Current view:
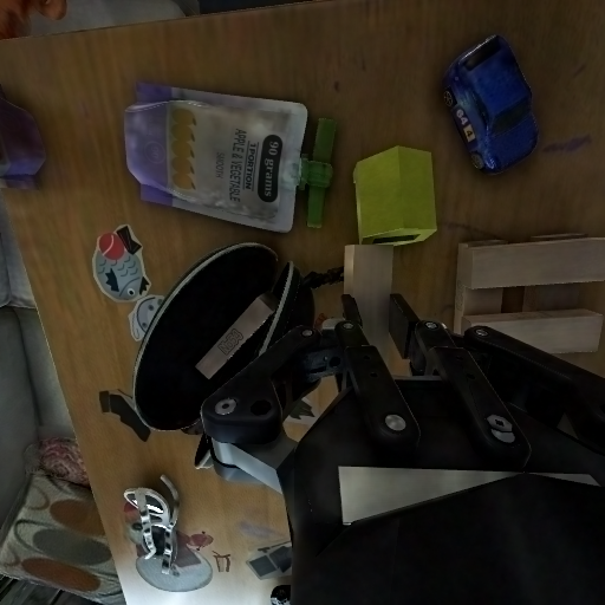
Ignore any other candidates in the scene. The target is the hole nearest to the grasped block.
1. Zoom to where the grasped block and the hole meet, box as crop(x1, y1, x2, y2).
crop(310, 210, 480, 380)
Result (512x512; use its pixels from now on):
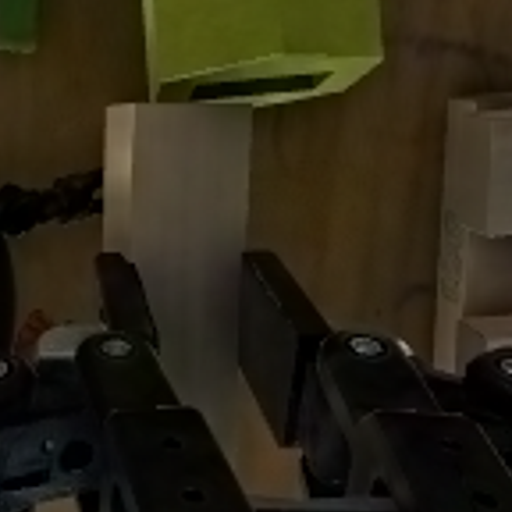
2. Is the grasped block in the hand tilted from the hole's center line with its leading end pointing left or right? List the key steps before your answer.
Leading end at x=177, y=104
50 mm back along its center line: x=168, y=355
If it were straight, that would be at x=195, y=362
The difference has a component of 28.1 px left
At about 5.17 px/mm, that's 28.1 / 5.17 = 5.4 mm
Its back end leans asin(5.4 / 50) = 6° that way, so its leading end points right
Answer: right
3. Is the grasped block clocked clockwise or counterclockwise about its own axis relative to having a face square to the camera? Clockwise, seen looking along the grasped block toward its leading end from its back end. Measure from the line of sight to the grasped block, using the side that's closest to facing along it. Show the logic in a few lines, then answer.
Across its leading end, its midline runs from x=118, y=104 to x=233, y=104
Square to the camera, that would run from x=114, y=105 to x=242, y=103
So it's rolled about 26° clockwise
Answer: clockwise
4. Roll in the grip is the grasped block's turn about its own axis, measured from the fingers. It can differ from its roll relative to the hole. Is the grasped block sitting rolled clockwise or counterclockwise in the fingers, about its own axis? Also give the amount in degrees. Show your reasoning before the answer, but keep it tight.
Across its leading end, its midline runs from x=118, y=104 to x=233, y=104
Square in the fingers, that would run from x=114, y=104 to x=240, y=104
So it's rolled about 15° clockwise
Answer: clockwise, 15 degrees
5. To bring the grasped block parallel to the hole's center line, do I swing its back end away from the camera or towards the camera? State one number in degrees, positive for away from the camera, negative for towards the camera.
-9
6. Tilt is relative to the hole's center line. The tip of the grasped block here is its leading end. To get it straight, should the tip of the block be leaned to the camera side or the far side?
Lean it 9° to the far side.
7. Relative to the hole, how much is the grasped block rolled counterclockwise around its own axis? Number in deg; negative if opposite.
-20
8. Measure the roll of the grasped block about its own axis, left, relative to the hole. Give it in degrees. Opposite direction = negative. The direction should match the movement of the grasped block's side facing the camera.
-20
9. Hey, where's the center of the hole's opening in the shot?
x=256, y=87
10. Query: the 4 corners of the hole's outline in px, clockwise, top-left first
x=196, y=84, x=334, y=71, x=313, y=89, x=187, y=101
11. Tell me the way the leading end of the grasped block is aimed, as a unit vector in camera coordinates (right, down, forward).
[0.00, -0.99, -0.16]
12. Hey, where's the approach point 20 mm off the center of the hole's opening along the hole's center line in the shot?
x=264, y=189
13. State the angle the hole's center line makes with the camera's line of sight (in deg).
78 degrees
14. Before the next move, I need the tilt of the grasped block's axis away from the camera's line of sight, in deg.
88 degrees
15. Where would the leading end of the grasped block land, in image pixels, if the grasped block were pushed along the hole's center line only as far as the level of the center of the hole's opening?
x=176, y=90
